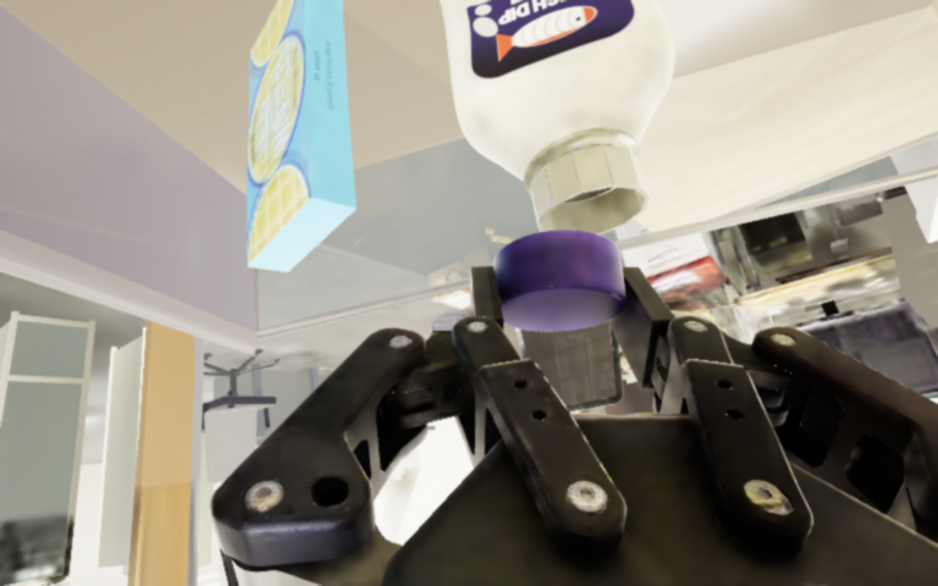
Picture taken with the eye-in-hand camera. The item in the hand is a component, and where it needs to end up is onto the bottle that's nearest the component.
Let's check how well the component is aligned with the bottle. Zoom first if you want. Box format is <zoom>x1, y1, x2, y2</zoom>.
<zoom>380, 80, 720, 420</zoom>
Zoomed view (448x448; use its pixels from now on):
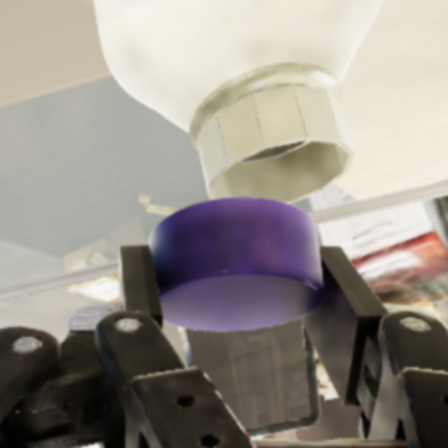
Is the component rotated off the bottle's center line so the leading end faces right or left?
Right
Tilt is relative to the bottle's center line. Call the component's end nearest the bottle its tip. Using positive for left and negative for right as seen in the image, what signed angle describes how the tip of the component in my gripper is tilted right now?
-7°
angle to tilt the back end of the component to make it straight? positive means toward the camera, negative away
-4°
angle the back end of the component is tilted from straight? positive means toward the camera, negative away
+4°
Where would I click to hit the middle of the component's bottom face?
(229, 237)
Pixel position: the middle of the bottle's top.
(280, 177)
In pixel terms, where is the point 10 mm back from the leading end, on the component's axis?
(232, 275)
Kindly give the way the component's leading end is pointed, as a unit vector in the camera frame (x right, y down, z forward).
[-0.01, -0.93, 0.37]
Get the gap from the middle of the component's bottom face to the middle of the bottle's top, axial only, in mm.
12.9
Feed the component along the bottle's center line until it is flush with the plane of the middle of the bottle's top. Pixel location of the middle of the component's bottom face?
(219, 190)
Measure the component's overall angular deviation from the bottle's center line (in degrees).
8
